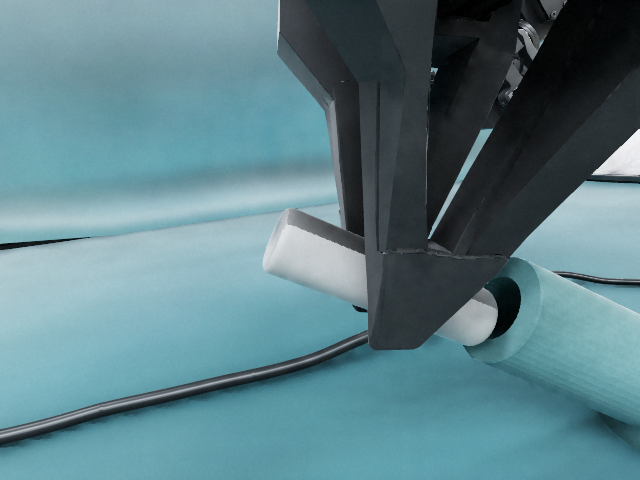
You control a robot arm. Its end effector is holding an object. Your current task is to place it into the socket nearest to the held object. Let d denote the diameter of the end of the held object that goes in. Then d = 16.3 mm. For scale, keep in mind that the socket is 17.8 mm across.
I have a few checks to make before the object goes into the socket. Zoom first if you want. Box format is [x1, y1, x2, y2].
[260, 120, 620, 480]
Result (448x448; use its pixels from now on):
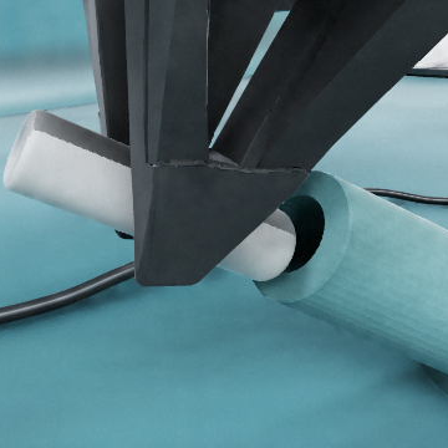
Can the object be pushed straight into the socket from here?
Not yet. Tilt the object's rear end 6 deg away from the viewer, pivoting on its leading end. Shift the object 4.5 mm toward the top of the picture and 0.6 mm toward the viewer. Then slide it straight in.
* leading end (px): [270, 246]
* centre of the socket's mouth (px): [292, 232]
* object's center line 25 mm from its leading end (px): [172, 207]
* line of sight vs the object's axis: 50 deg
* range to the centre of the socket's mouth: 10.9 cm
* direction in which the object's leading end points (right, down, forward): [0.90, 0.37, 0.24]
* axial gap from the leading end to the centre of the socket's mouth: 2.9 mm
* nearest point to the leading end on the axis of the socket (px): [280, 227]
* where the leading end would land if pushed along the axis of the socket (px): [281, 251]
